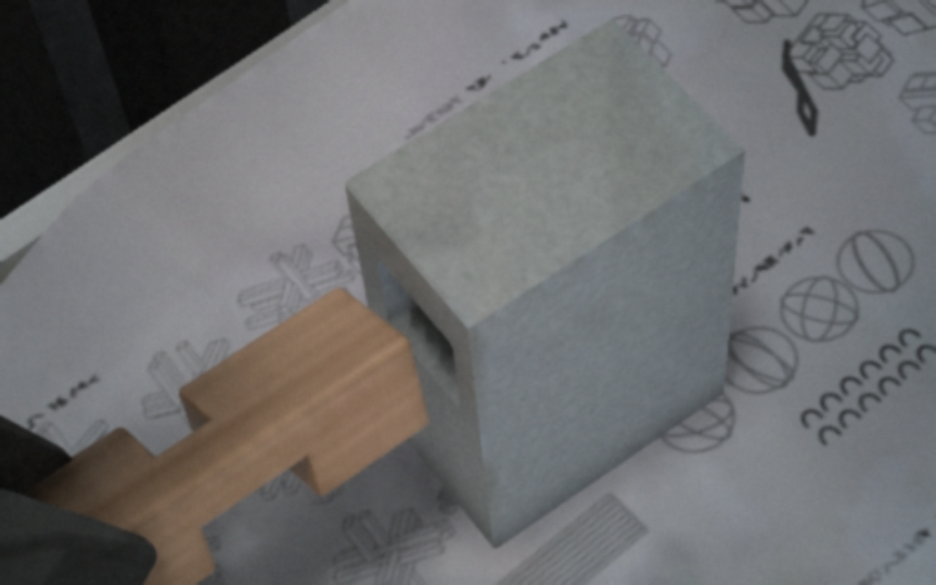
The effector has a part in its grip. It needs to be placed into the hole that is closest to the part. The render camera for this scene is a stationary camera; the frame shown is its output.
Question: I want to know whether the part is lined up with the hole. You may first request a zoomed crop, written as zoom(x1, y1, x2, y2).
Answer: zoom(30, 50, 560, 580)
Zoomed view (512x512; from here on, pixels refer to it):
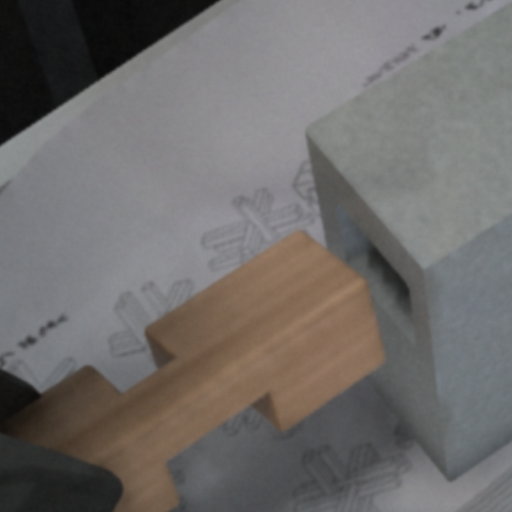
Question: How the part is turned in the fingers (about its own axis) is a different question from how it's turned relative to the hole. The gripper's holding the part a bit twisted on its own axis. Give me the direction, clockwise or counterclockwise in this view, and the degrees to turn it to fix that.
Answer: Clockwise, 15°
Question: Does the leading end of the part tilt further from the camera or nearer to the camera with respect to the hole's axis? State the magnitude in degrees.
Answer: 7° further
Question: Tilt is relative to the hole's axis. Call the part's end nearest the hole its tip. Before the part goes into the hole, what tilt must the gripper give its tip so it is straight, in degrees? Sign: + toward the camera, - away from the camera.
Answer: +7°
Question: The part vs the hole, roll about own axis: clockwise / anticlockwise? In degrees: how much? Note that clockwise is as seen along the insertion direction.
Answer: 16° anticlockwise
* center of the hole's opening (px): (376, 275)
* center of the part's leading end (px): (344, 293)
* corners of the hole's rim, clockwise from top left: (335, 199), (408, 286), (417, 349), (347, 265)
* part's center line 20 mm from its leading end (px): (244, 360)
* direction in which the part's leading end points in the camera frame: [0.77, -0.51, 0.39]
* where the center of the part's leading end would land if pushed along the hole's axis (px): (377, 272)
